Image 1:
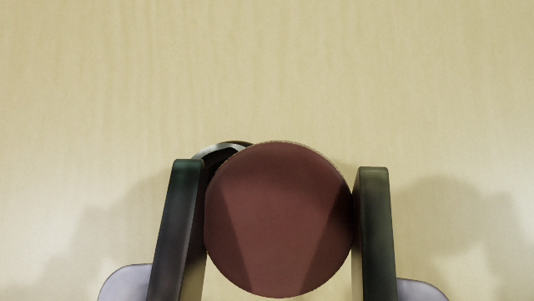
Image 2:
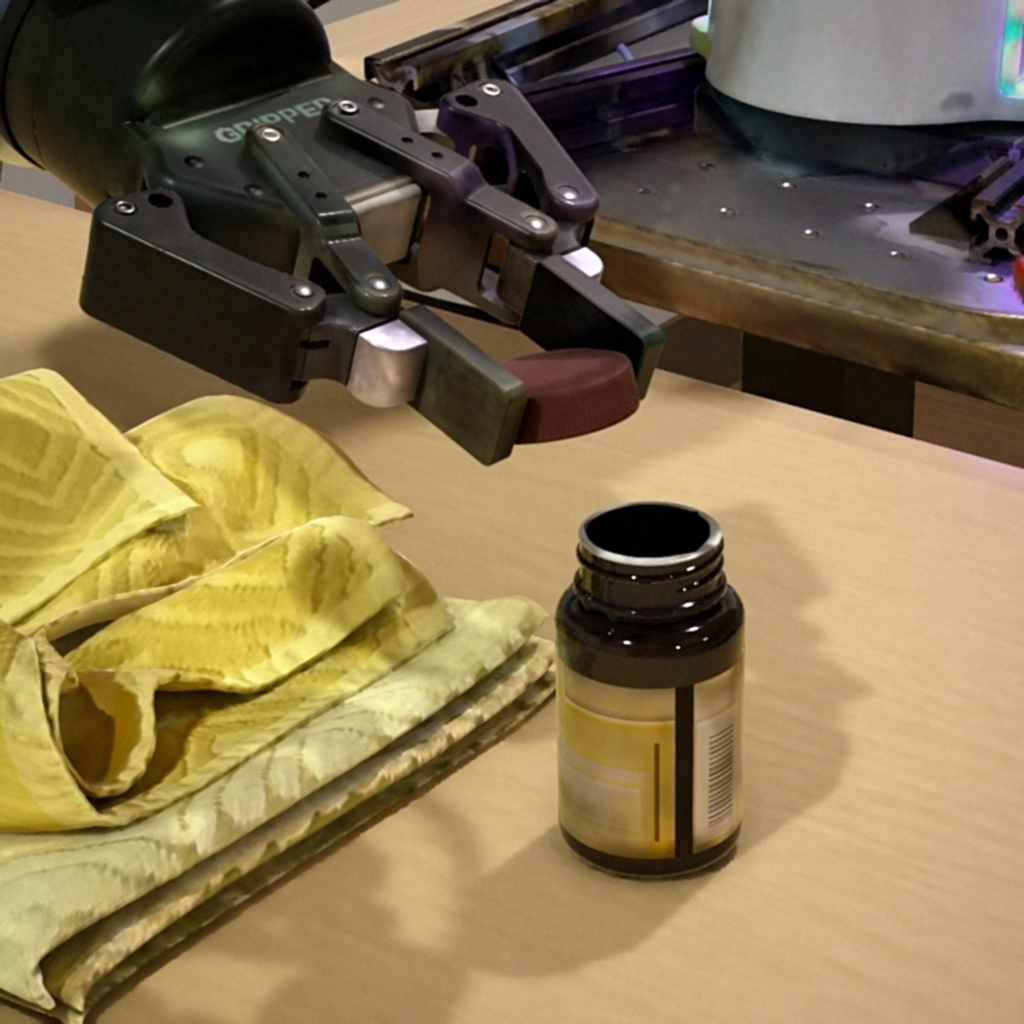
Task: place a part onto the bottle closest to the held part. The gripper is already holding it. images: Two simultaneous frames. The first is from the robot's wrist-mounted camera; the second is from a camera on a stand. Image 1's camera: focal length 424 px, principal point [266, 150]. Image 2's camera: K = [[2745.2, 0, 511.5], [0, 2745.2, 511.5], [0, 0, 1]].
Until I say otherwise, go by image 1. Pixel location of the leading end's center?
[278, 214]

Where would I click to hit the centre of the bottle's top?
[223, 188]

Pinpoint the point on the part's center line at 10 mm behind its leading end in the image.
[276, 219]

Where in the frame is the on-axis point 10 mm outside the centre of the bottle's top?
[218, 185]

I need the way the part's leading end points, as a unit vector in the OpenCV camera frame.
[0.09, 0.01, 1.00]

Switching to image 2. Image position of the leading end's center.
[552, 416]

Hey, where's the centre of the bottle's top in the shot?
[649, 530]

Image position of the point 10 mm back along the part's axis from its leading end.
[545, 376]

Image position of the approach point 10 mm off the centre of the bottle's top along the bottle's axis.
[649, 493]

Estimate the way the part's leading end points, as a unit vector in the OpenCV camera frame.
[0.16, 0.94, 0.30]

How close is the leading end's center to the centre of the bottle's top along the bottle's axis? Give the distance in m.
0.035 m

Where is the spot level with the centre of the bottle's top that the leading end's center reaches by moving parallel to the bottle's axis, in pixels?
[554, 550]

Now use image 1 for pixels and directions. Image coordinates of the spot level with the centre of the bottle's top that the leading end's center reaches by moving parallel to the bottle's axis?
[284, 219]

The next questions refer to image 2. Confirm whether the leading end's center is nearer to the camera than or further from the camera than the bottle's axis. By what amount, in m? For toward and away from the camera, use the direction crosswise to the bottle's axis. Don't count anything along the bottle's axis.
Nearer, 0.010 m

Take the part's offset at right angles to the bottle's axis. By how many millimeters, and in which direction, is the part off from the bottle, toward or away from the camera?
10 mm toward the camera

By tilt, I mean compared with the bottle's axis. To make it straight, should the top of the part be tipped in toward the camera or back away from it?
It should be tipped 7 degrees in toward the camera.

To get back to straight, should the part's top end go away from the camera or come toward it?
Toward

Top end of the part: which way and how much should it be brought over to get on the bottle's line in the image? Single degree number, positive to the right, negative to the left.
8°

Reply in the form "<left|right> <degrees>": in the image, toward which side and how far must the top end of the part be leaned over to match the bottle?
right 8

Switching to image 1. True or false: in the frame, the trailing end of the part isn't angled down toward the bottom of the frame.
False

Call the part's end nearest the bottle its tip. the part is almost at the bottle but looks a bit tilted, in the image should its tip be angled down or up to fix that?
its tip should be angled down.
